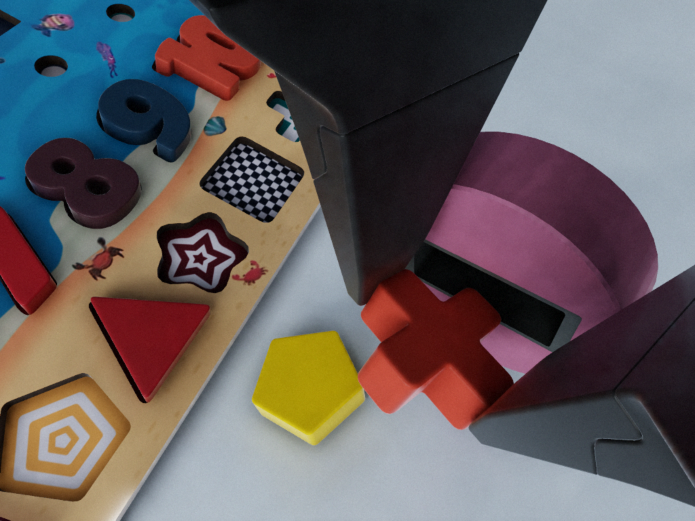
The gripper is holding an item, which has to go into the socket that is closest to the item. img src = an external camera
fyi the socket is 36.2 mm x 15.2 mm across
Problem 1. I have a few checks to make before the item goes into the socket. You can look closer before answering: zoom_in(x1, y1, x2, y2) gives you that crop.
zoom_in(350, 190, 660, 500)
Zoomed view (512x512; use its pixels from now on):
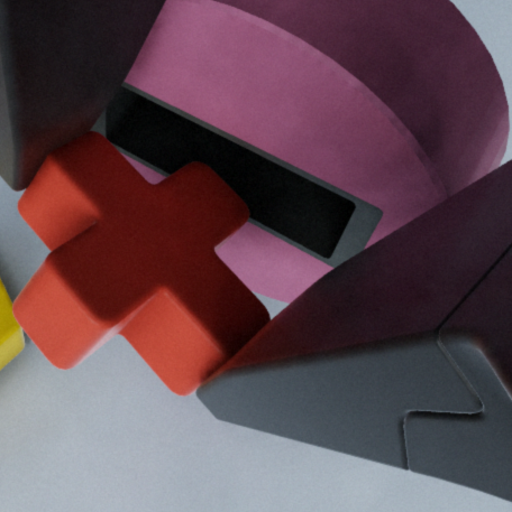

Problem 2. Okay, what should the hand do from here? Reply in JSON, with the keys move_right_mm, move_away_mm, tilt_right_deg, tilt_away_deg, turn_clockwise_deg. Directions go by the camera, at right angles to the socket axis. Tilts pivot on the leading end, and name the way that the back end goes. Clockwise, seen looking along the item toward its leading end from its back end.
{"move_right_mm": -2.0, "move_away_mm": -4.1, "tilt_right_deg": 12, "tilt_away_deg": 21, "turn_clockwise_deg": -15}

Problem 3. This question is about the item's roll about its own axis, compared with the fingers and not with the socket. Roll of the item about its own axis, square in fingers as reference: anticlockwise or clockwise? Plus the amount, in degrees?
1° clockwise

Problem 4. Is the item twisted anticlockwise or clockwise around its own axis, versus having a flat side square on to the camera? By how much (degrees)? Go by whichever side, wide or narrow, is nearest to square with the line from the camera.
8° anticlockwise

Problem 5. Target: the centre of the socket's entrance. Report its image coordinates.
(216, 167)

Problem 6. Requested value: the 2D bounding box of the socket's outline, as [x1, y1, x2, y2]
[105, 78, 357, 260]

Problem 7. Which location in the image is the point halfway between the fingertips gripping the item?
(137, 268)

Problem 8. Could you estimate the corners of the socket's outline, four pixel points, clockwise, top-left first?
(106, 78), (357, 203), (329, 260), (105, 139)

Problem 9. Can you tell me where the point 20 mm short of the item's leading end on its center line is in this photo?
(119, 270)

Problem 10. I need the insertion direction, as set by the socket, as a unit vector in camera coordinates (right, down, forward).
[0.61, -0.67, 0.42]

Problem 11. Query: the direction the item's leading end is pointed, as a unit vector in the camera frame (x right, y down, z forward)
[0.71, -0.32, 0.63]

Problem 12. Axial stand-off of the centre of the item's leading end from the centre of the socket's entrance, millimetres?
4 mm

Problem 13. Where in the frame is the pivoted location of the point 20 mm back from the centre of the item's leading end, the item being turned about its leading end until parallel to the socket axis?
(129, 317)
